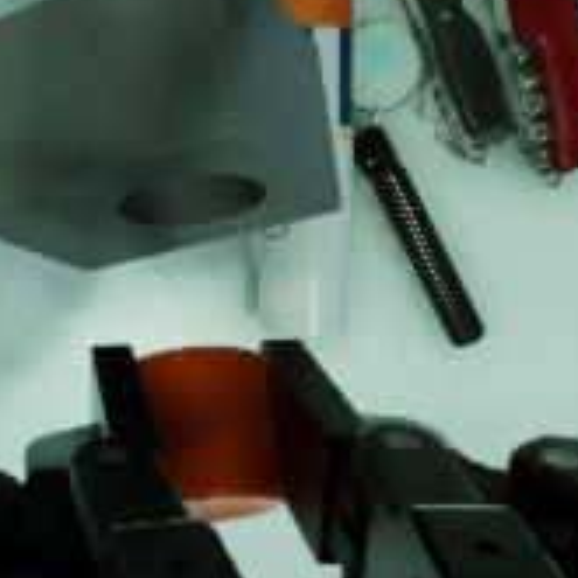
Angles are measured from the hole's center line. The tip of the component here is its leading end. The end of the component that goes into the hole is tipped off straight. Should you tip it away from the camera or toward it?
toward
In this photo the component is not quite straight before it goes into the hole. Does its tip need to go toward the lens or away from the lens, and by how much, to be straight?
Toward the lens, 8.2°
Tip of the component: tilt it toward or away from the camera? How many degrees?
Toward, 8.2°
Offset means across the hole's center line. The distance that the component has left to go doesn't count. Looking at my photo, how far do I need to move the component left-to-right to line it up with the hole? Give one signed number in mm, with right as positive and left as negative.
+3.4 mm
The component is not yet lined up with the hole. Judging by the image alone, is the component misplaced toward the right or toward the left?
Toward the left
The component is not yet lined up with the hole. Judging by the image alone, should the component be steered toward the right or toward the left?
Toward the right
